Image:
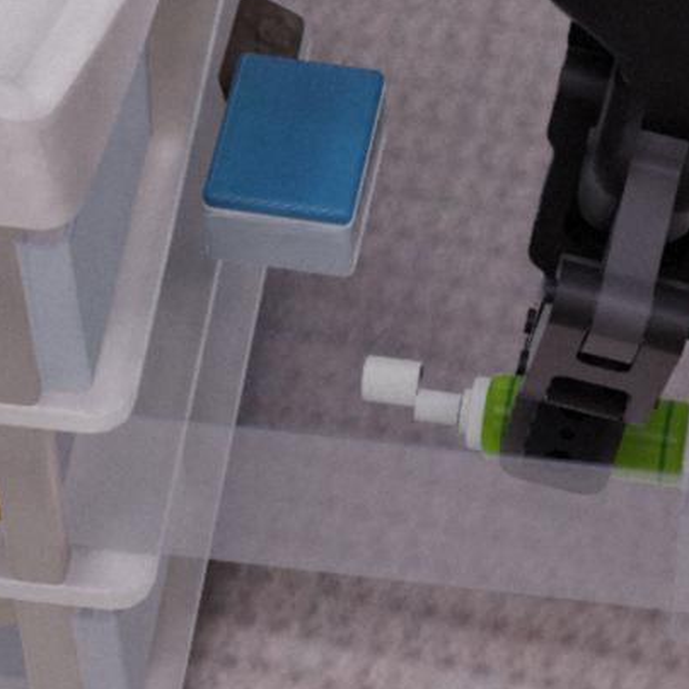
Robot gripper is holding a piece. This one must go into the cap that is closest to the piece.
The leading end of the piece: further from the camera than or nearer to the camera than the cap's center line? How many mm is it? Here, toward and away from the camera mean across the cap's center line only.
Hard to tell from this view: probably between 7.0 mm nearer and 9.0 mm further. A closer look or another angle would help.

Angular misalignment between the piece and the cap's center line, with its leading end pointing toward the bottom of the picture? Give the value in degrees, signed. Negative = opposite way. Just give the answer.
-1
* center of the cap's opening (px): (419, 384)
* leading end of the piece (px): (417, 403)
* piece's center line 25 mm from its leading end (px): (539, 422)
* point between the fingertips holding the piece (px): (567, 405)
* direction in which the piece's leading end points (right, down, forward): [-0.99, -0.15, 0.08]
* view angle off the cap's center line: 85°

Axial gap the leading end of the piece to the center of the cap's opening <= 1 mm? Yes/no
yes
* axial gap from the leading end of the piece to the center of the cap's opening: 0.2 mm
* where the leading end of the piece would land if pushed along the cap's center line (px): (416, 403)
